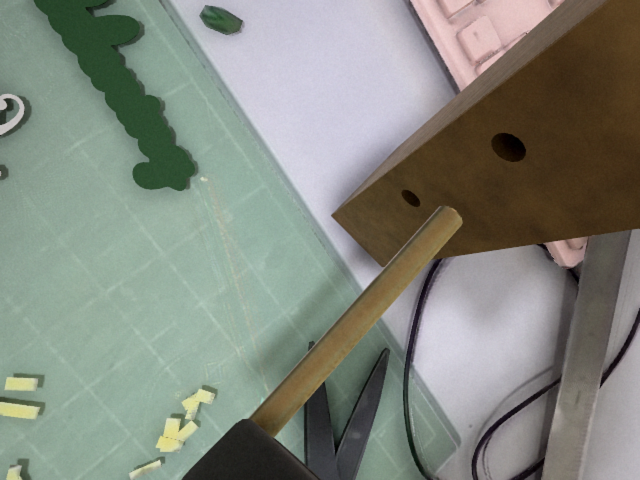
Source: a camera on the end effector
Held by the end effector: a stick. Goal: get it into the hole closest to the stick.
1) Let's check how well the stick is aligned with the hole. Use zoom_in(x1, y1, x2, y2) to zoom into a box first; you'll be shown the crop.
zoom_in(290, 70, 570, 350)
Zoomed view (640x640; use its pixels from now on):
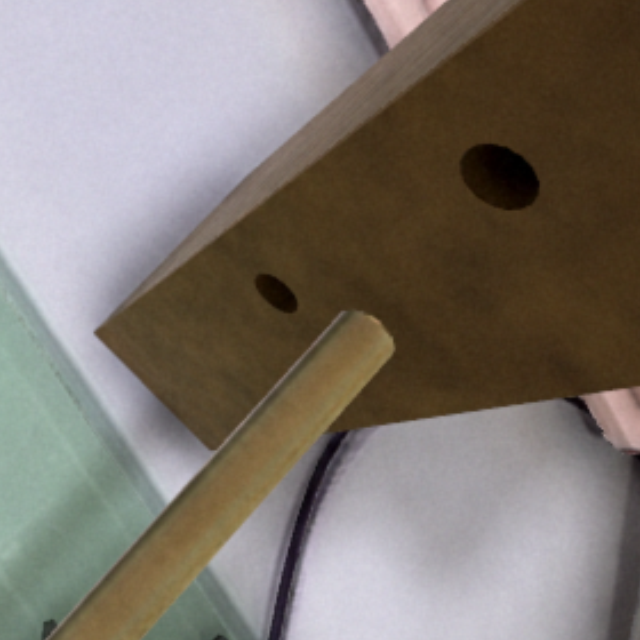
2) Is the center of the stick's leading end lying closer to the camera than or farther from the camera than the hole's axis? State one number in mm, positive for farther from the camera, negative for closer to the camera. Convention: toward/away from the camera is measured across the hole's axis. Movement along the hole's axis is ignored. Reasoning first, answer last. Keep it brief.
Leading end at [370, 328], hole at [498, 177]
Gap along the axis ≈ 16.3 mm
Pushed straight in, it lands at [480, 202]
Its miss has a component of 30.6 px farther from the camera
Scale that way ≈ 8.16 px/mm
Offset = 30.6 / 8.16 = 3.8 mm
So: 3.8
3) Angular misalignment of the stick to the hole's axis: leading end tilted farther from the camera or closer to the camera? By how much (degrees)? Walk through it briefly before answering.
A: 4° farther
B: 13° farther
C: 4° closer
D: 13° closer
If it were straight, the stick would be seen about 61° from end-on
It's seen about 65° from end-on
Its back end leans 65 - 61 = 4° farther from the camera, so its leading end points closer to the camera
So: C
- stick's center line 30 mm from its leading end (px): [129, 599]
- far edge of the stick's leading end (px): [361, 339]
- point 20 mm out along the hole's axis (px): [355, 341]
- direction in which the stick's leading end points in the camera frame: [0.68, -0.71, 0.16]
